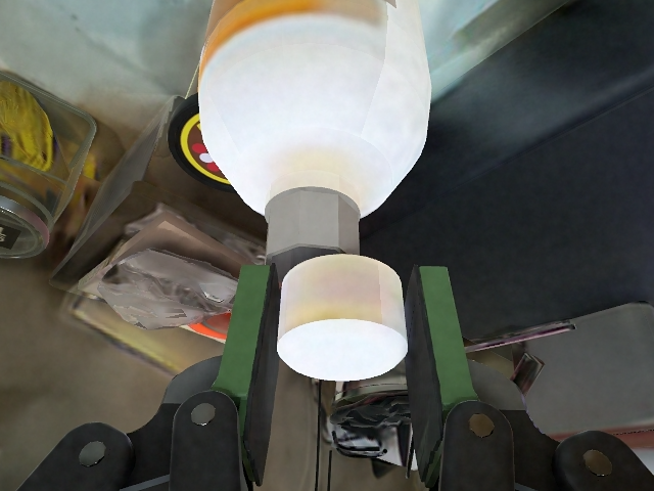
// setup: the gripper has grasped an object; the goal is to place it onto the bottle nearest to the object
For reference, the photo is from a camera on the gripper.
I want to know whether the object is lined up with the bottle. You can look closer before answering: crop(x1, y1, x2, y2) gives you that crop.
crop(180, 130, 460, 410)
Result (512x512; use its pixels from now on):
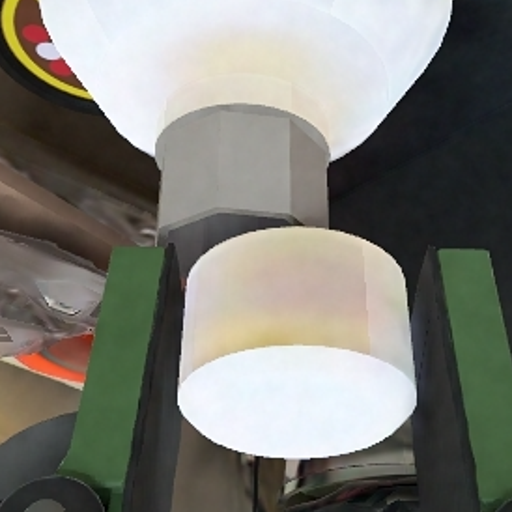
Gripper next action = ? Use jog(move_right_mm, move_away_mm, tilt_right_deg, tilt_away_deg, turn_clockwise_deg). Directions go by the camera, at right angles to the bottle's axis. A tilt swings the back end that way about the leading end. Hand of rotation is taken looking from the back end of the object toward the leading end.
jog(-8.7, -1.2, 0, 6, 0)
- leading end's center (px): (295, 291)
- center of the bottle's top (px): (239, 253)
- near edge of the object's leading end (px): (299, 226)
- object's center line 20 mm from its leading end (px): (296, 414)
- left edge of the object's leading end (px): (186, 289)
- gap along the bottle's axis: 0.006 m
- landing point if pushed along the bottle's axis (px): (295, 258)
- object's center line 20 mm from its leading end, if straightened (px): (295, 420)
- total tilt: 6.3°
